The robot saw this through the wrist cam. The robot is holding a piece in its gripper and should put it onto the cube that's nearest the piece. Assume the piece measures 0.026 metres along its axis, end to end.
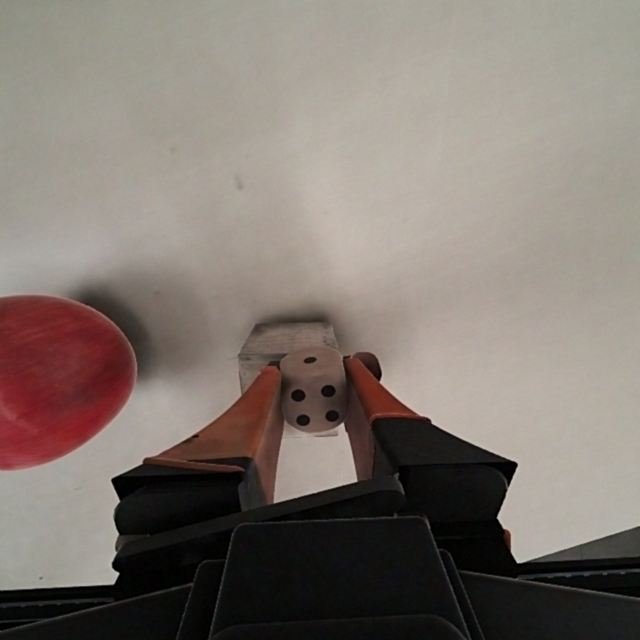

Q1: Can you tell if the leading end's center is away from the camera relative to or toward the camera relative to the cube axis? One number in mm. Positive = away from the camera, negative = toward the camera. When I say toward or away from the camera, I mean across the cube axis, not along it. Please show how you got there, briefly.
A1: Leading end at [314, 371], cube at [290, 398]
Gap along the axis ≈ 0.8 mm
Pushed straight on, it lands at [314, 370]
Its miss has a component of 28.0 px toward the camera
Scale that way ≈ 1.83 px/mm
Offset = 28.0 / 1.83 = 15.3 mm
Answer: -15.3
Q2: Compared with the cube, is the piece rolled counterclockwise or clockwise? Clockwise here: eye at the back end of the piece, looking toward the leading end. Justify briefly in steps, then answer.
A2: Across its leading end, its midline runs from [286, 375] to [341, 367]
Matched to the cube, that would run from [286, 372] to [341, 370]
So it's rolled about 8° counterclockwise
Answer: Counterclockwise
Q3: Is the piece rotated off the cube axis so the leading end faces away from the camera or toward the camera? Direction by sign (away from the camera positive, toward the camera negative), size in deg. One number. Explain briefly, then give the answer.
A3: If it were straight, the piece would be seen about 28° from end-on
It's seen about 30° from end-on
Its back end leans 30 - 28 = 2° away from the camera, so its leading end points toward the camera
Answer: -2
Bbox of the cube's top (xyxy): [236, 352, 340, 440]
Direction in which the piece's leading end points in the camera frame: [-0.04, -0.33, 0.94]
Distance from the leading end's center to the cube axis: 18.8 mm
